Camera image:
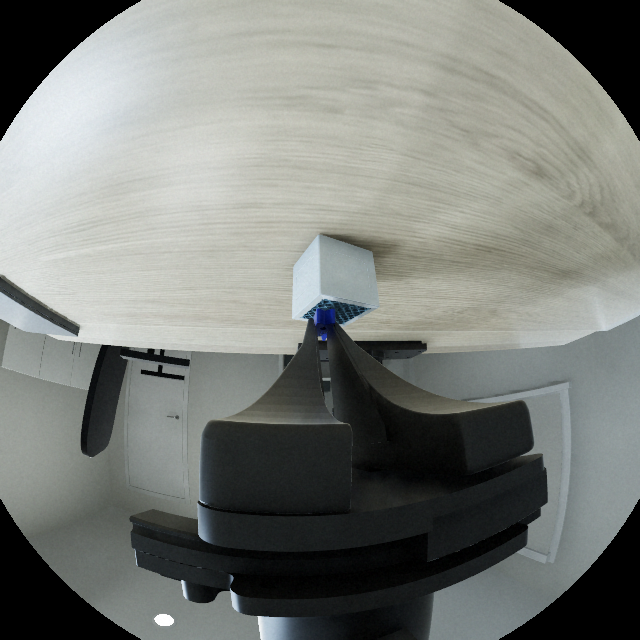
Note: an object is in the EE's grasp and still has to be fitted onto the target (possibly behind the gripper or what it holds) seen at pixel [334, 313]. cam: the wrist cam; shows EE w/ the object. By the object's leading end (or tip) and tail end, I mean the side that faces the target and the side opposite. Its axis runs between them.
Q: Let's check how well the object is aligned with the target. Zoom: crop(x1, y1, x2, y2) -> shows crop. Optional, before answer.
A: crop(220, 230, 390, 400)
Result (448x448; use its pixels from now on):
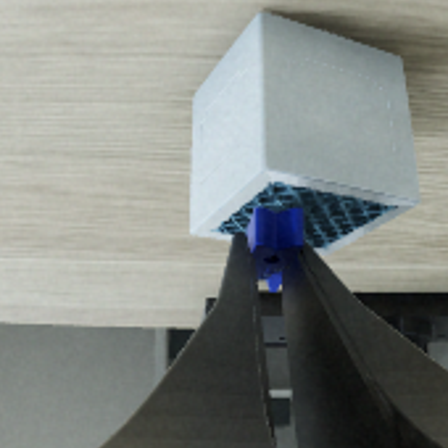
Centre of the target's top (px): (301,218)
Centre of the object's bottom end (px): (264,236)
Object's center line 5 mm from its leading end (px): (264,258)
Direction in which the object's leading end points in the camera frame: [0.00, -0.96, 0.27]
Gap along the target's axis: 4.3 mm
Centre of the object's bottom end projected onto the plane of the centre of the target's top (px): (264,218)
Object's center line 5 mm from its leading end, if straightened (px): (265,258)
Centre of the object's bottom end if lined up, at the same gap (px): (302,237)
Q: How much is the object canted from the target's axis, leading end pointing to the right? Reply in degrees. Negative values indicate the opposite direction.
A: 2
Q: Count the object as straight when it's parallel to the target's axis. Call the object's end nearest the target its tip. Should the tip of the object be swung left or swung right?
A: It should be swung left.
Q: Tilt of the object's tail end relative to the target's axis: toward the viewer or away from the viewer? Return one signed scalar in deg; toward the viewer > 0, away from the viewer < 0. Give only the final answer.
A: -4
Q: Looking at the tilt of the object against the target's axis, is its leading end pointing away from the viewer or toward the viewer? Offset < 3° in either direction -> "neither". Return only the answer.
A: Toward
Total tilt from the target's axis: 5°
